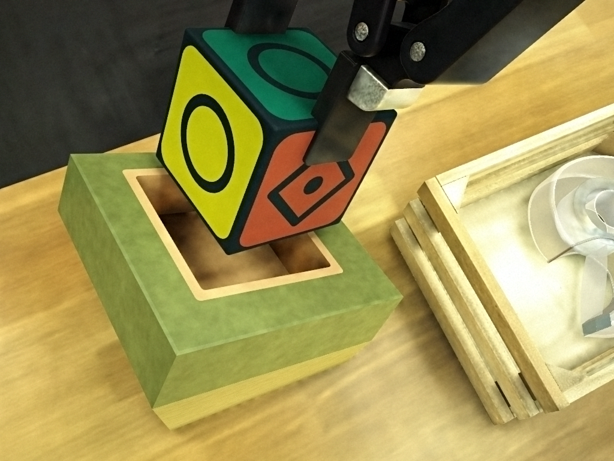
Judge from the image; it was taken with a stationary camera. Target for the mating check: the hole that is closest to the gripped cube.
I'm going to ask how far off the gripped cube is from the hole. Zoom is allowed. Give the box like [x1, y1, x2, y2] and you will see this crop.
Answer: [0, 0, 380, 380]
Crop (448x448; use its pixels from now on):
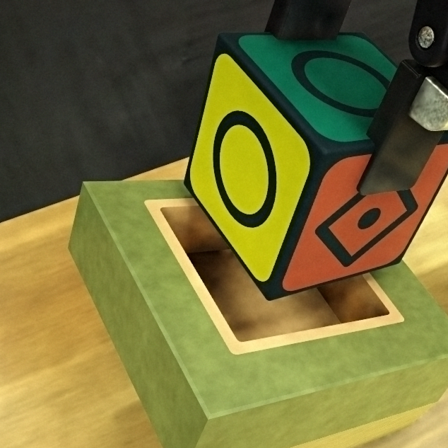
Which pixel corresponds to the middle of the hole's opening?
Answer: (277, 261)
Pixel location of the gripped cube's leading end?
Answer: (293, 225)
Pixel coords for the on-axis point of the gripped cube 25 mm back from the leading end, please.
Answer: (315, 164)
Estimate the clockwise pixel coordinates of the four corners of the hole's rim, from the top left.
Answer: (158, 207), (305, 200), (391, 314), (238, 343)
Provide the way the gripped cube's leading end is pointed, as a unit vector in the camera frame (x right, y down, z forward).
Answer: [-0.33, 0.69, 0.64]
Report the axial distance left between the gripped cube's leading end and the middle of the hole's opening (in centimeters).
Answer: 0.58
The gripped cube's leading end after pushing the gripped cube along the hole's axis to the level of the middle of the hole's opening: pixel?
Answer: (287, 238)
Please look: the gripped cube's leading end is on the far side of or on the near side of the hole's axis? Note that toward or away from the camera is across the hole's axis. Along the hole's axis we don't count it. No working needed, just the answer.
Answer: Far side
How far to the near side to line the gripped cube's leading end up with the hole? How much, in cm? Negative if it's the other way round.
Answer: +1.38
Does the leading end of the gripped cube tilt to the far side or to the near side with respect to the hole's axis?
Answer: Far side
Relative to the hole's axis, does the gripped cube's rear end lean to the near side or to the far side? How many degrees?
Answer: 5° to the near side
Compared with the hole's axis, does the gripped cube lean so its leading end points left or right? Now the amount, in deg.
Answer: 3° right
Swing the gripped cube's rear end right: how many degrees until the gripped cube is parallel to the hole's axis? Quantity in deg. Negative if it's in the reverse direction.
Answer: +3
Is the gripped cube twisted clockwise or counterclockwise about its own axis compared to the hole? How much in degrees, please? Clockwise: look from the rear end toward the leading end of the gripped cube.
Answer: 4° counterclockwise
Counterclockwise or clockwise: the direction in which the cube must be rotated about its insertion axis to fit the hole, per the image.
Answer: clockwise
